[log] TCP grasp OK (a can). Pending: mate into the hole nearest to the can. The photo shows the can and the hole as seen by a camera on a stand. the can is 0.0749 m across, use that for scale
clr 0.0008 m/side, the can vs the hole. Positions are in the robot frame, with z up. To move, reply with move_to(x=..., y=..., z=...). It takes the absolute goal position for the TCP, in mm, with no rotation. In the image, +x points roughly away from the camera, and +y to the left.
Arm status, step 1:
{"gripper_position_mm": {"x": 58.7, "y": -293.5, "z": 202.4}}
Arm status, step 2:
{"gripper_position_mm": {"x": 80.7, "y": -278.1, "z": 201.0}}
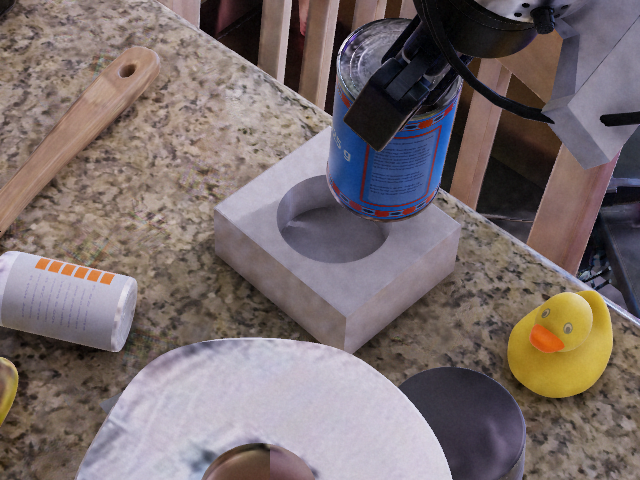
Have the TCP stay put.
move_to(x=80.7, y=-278.1, z=201.0)
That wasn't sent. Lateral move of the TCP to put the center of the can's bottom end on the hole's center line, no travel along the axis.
move_to(x=69.2, y=-246.8, z=201.0)
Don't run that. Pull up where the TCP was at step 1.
{"x": 58.7, "y": -293.5, "z": 202.4}
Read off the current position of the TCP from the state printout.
{"x": 80.7, "y": -278.1, "z": 201.0}
